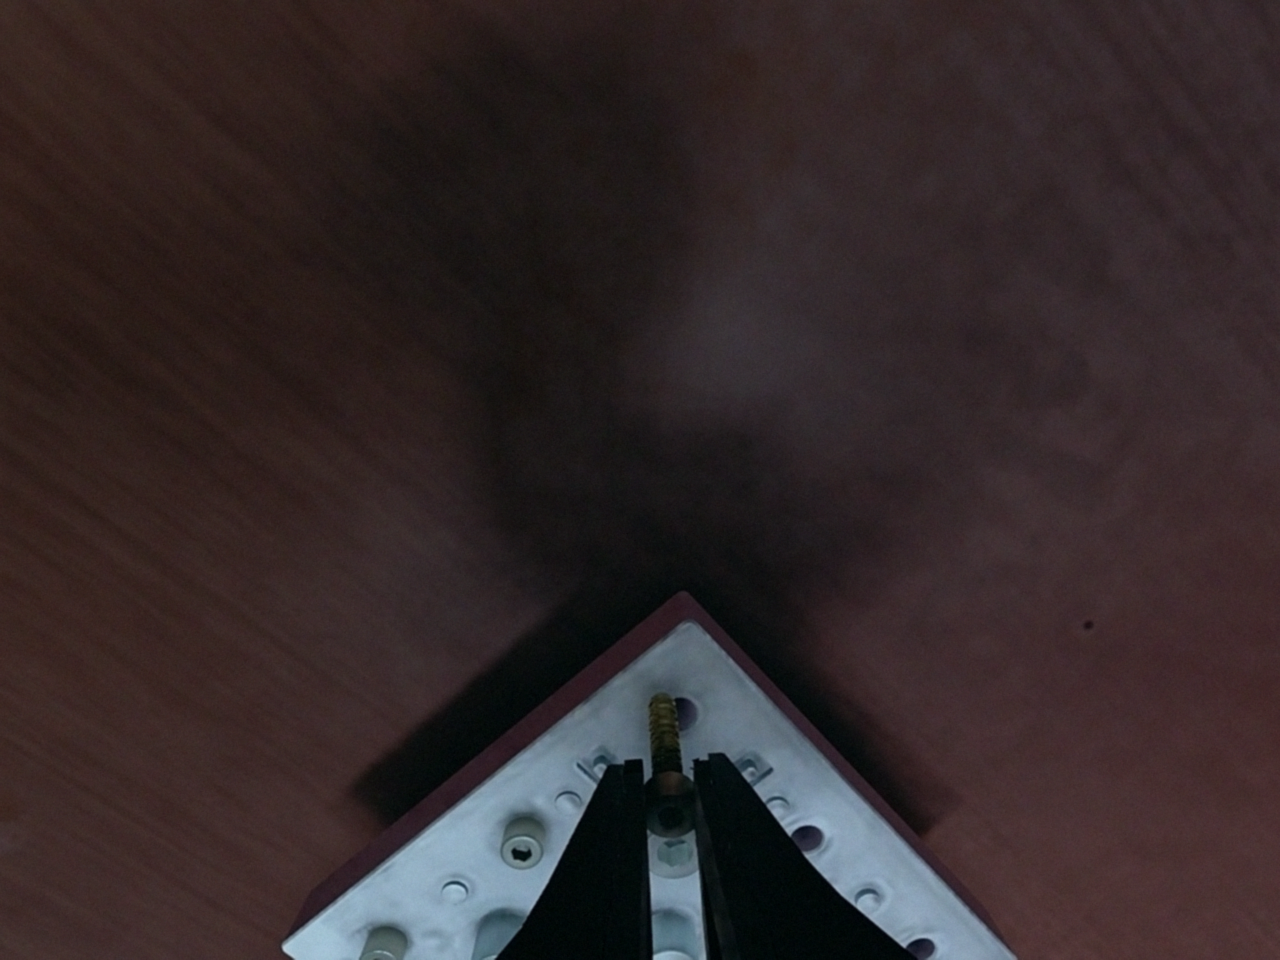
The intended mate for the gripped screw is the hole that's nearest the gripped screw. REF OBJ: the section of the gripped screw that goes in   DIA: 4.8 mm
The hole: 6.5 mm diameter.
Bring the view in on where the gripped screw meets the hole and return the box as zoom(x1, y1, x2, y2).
zoom(550, 600, 790, 840)
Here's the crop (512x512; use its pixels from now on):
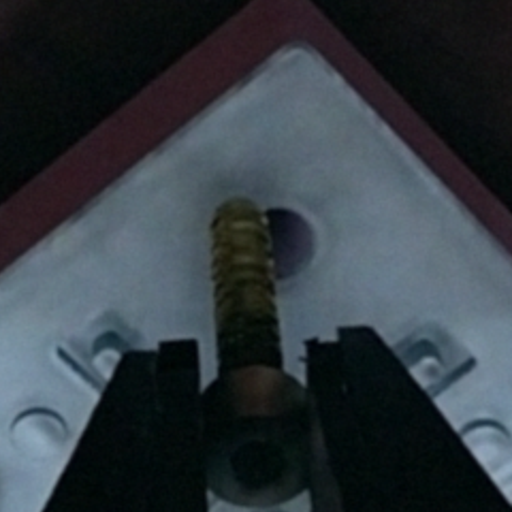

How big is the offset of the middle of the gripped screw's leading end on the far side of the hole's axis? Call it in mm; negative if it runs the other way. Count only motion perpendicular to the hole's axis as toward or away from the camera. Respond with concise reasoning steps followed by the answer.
Leading end at (237, 214), hole at (275, 243)
Gap along the axis ≈ 1.9 mm
Pushed straight in, it lands at (235, 200)
Its miss has a component of 48.1 px toward the camera
Scale that way ≈ 10.08 px/mm
Offset = 48.1 / 10.08 = 4.8 mm
Answer: -4.8

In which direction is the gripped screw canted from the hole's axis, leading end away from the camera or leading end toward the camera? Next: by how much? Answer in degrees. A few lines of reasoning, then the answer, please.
If it were straight, the gripped screw would be seen about 35° from end-on
It's seen about 39° from end-on
Its back end leans 39 - 35 = 4° away from the camera, so its leading end points toward the camera
Answer: Toward, 4 degrees

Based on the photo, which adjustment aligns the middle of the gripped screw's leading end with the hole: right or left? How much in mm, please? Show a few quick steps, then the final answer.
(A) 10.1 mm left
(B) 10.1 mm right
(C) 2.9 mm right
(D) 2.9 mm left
Leading end at (237, 214), hole at (275, 243)
Gap along the axis ≈ 1.9 mm
Pushed straight in, it lands at (235, 200)
Its miss has a component of 34.0 px left
Scale that way ≈ 11.66 px/mm
Offset = 34.0 / 11.66 = 2.9 mm
Answer: C

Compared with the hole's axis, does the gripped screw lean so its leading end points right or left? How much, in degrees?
Right, 1 degree

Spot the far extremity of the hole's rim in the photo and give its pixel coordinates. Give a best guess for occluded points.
(279, 276)

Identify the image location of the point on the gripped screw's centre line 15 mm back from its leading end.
(248, 352)

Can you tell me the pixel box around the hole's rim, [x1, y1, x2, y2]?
[237, 210, 313, 276]

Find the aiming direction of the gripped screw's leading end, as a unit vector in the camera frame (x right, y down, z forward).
[-0.02, -0.33, 0.94]

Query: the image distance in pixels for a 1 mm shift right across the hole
11.6

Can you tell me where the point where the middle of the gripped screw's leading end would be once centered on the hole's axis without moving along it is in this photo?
(277, 257)

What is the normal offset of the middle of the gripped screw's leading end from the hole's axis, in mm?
5.6 mm
